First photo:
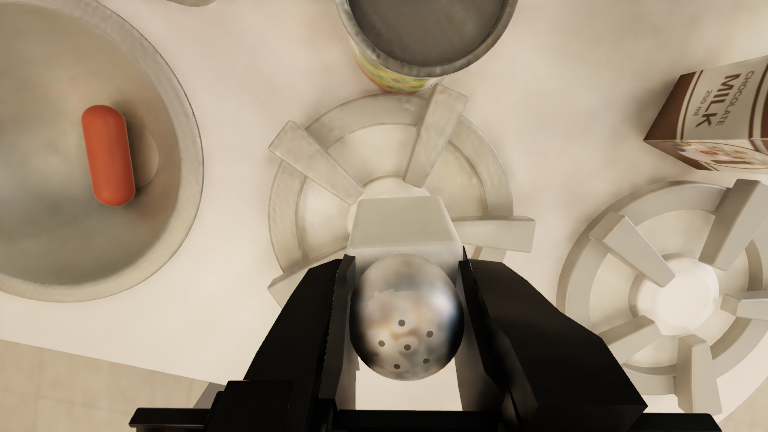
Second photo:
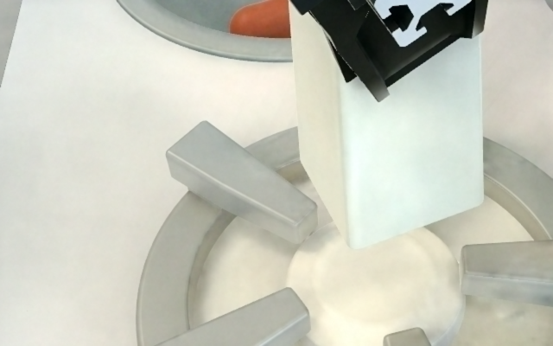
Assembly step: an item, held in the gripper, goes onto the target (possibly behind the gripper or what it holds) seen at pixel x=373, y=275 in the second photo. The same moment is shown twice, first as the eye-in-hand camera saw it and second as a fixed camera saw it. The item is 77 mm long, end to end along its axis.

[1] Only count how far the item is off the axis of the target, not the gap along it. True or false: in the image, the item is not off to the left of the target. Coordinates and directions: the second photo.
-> True
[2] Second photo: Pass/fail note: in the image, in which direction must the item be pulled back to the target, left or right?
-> Left
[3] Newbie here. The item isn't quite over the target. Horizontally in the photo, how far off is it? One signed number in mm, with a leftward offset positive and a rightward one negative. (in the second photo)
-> -3.2 mm
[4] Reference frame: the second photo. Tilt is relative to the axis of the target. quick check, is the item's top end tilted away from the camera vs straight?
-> yes
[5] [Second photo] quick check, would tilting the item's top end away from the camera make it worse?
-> yes
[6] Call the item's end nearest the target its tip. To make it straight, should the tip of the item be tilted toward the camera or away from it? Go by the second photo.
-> The tip should be tilted 3° away from the camera.
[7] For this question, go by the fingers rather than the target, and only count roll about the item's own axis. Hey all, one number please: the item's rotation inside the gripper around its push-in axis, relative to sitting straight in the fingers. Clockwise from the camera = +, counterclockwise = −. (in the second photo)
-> -2°
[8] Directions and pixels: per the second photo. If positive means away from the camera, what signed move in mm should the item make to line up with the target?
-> -0.8 mm
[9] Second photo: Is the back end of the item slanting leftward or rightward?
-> It slants leftward.
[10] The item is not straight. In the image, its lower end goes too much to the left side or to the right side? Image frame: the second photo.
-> right
